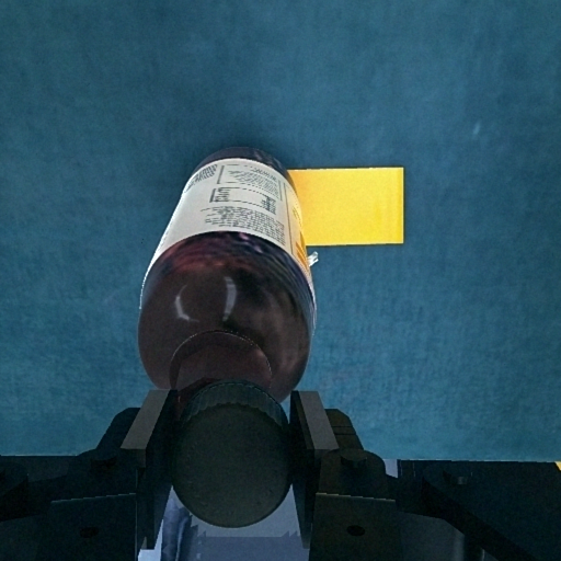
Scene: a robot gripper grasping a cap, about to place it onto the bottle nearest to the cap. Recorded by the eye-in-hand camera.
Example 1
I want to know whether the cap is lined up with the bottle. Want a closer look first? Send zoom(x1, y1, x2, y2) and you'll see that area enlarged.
zoom(70, 300, 320, 550)
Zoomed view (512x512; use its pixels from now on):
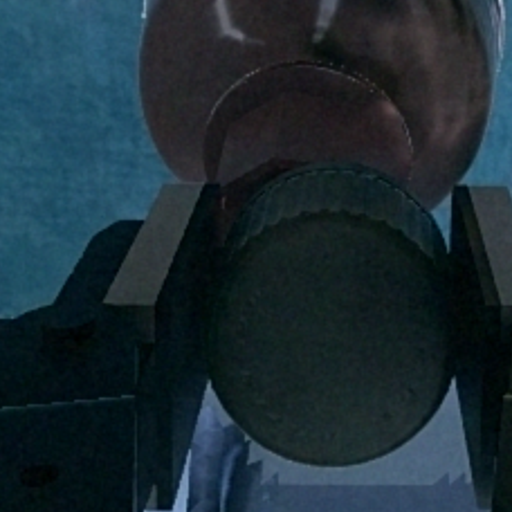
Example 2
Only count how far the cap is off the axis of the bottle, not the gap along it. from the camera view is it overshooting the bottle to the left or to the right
to the right
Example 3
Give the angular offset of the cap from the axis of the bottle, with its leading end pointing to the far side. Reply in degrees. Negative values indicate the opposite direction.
+18
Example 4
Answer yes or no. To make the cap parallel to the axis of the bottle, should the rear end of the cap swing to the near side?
No
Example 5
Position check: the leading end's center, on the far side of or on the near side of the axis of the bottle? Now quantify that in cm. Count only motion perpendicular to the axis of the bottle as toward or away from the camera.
Far side, 0.2 cm
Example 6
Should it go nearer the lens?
Yes
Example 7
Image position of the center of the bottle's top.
(296, 237)
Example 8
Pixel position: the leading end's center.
(336, 279)
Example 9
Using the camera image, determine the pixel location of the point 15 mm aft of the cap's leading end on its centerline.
(332, 328)
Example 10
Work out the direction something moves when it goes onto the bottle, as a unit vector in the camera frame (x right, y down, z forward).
[-0.03, -0.41, 0.91]
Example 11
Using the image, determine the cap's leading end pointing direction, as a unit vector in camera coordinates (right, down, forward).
[-0.05, -0.11, 0.99]
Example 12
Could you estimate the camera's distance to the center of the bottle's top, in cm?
16.0 cm
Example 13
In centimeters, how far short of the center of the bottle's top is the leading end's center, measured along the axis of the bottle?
0.5 cm
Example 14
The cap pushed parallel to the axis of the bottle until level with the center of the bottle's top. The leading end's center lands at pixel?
(337, 252)
